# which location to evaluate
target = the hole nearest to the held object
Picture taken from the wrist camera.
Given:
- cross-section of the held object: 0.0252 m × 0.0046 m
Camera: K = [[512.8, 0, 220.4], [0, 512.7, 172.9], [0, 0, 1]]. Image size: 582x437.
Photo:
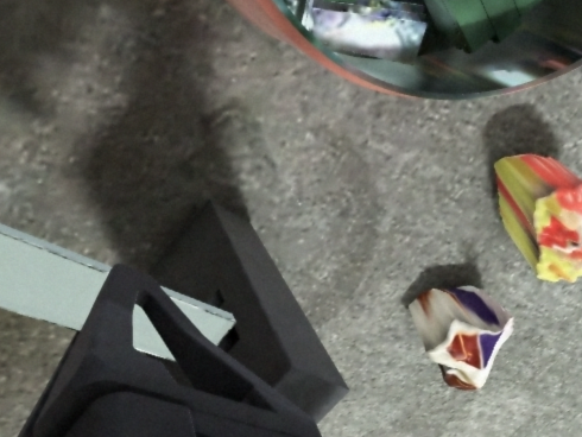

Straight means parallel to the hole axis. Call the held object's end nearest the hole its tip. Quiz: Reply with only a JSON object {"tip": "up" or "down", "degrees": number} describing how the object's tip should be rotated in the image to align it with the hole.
{"tip": "down", "degrees": 3}
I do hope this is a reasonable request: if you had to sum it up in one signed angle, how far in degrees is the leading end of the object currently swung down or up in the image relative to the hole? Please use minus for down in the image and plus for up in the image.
+3°
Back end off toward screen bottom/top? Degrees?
Toward screen bottom, 3°
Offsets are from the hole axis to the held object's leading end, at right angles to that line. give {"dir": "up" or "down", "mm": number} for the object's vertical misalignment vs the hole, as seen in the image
{"dir": "up", "mm": 6}
